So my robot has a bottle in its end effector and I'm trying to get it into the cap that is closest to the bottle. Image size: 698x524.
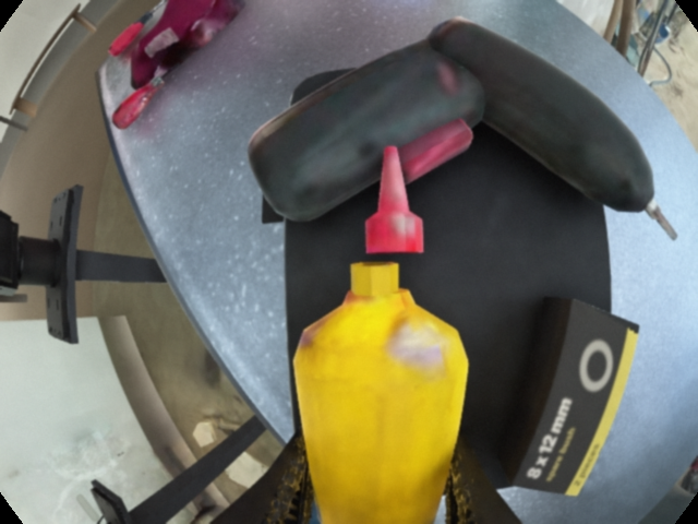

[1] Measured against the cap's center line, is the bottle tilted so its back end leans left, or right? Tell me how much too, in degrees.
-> 1 degree right
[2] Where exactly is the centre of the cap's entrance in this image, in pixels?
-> (394, 252)
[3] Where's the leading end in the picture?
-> (374, 263)
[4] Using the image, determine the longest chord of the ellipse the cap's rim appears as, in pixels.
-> 48
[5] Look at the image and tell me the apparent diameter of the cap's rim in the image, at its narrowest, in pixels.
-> 1
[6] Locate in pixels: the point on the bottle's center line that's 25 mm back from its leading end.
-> (375, 337)
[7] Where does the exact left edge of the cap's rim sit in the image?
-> (370, 252)
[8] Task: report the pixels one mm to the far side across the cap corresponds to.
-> 0.1
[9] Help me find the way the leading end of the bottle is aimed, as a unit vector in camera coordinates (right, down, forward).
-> [-0.03, -1.00, -0.08]
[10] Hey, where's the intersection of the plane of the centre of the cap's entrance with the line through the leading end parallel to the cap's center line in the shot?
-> (374, 251)
